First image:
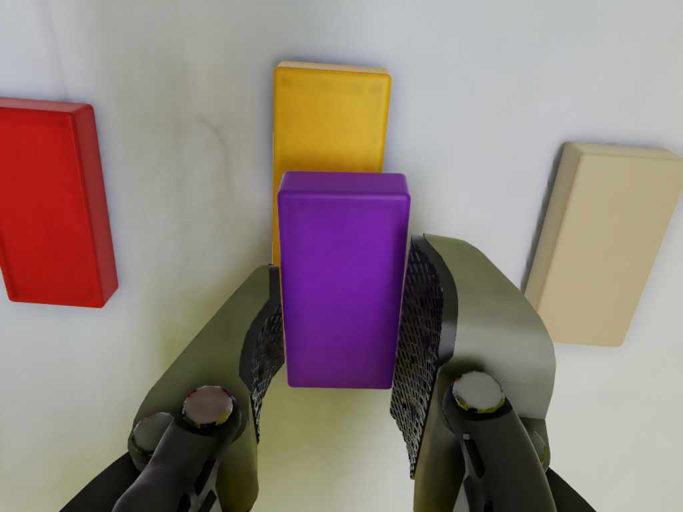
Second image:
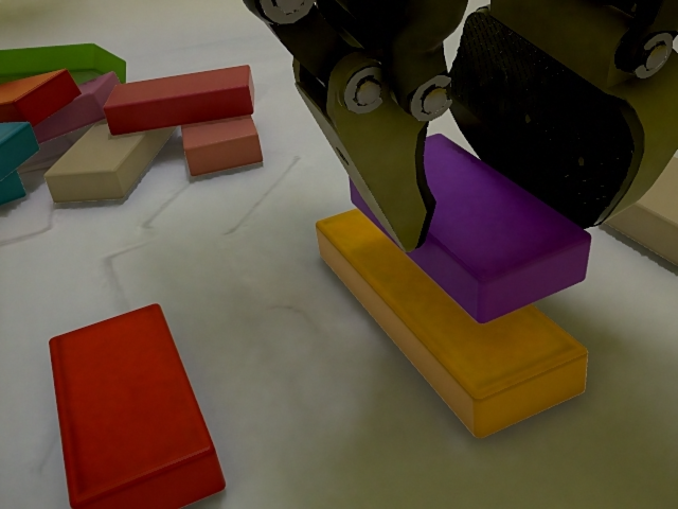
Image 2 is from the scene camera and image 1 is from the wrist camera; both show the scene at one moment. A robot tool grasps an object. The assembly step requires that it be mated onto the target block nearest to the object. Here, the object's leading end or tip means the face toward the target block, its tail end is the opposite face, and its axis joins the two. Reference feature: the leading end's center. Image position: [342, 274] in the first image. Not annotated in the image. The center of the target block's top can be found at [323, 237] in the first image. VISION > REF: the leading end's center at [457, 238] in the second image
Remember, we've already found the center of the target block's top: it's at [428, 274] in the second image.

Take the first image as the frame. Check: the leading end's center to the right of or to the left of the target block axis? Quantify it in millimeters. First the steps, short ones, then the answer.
Leading end at [342, 274], target block at [323, 237]
Gap along the axis ≈ 11.5 mm
Pushed straight on, it lands at [343, 255]
Its miss has a component of 21.0 px to the right
Scale that way ≈ 3.52 px/mm
Offset = 21.0 / 3.52 = 6.0 mm
=> 6.0 mm right
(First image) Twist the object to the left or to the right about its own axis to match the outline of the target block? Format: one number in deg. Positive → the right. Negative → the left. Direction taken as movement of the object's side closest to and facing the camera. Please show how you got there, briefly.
Across its leading end, its midline runs from [287, 273] to [397, 276]
Matched to the target block, that would run from [287, 271] to [397, 278]
So it's rolled about 3° to the left
=> 3
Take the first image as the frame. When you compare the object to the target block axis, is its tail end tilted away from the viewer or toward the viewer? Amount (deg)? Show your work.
Leading end at [342, 274]
10 mm back along its center line: [341, 297]
If it were straight, that would be at [341, 294]
The difference has a component of 2.8 px away from the viewer
At about 3.41 px/mm, that's 2.8 / 3.41 = 0.8 mm
Its tail end leans asin(0.8 / 10) = 5° that way, so its leading end points toward the viewer
=> 5° away
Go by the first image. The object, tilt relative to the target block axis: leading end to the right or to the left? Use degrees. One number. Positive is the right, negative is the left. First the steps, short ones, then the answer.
Leading end at [342, 274]
10 mm back along its center line: [341, 297]
If it were straight, that would be at [341, 294]
The difference has a component of 0.6 px to the right
At about 4.0 px/mm, that's 0.6 / 4.0 = 0.2 mm
Its tail end leans asin(0.2 / 10) = 1° that way, so its leading end points to the left
=> -1
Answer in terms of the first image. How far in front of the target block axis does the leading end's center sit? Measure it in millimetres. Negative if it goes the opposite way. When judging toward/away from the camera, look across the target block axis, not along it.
-5.1
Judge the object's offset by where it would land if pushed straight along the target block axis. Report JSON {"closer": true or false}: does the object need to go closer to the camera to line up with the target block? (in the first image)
{"closer": true}
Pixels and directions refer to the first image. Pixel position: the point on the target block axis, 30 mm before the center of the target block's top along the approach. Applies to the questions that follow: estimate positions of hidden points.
[316, 293]
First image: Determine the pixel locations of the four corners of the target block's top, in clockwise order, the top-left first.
[271, 65], [394, 74], [362, 366], [270, 360]
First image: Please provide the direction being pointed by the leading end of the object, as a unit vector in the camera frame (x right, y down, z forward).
[0.02, -0.53, 0.85]
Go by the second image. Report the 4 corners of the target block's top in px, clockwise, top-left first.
[311, 220], [398, 192], [593, 349], [475, 400]
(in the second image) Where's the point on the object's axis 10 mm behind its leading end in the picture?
[457, 203]
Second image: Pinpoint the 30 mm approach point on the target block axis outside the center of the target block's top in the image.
[421, 169]
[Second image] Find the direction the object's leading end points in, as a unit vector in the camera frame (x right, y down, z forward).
[0.08, 0.80, 0.59]
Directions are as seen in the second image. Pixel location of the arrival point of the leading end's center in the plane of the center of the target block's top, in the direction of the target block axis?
[458, 276]
